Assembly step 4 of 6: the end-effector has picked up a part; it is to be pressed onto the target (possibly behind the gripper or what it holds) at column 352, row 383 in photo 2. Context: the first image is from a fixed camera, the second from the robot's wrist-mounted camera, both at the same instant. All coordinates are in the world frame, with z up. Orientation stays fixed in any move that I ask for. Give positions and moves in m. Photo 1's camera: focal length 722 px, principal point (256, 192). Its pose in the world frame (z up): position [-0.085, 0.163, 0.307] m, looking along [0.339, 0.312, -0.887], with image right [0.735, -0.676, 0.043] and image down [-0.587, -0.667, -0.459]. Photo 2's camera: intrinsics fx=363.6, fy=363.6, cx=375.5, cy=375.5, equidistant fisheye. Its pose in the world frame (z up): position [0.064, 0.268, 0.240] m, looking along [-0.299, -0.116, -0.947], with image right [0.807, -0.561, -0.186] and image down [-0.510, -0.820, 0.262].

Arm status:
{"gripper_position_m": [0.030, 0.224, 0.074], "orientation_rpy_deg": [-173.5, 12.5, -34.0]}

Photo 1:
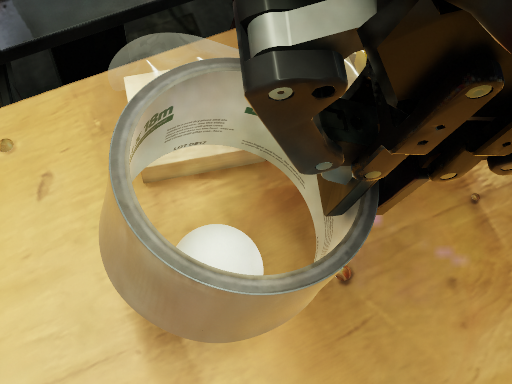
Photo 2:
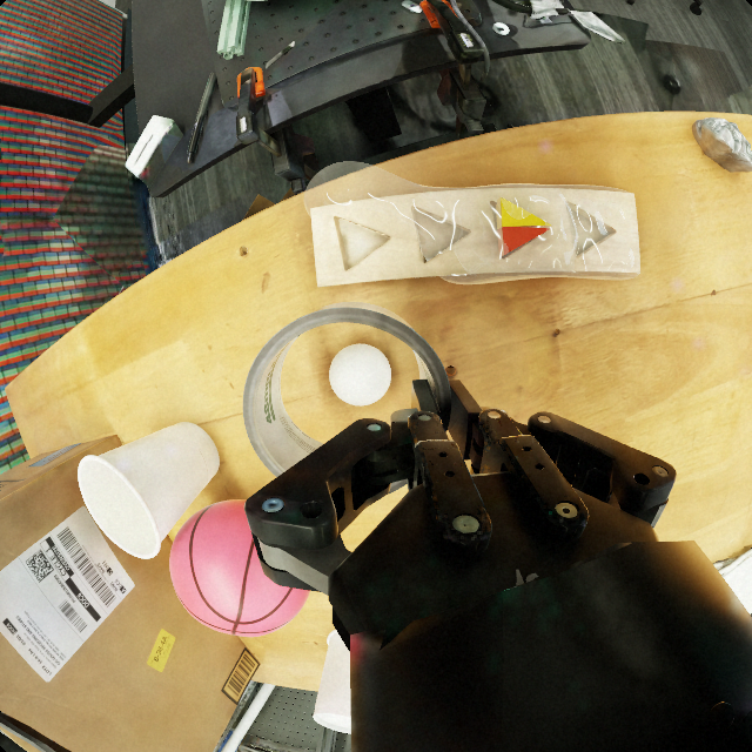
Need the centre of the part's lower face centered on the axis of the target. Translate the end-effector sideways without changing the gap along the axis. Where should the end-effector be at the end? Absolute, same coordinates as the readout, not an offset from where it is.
[0.027, 0.221, 0.074]
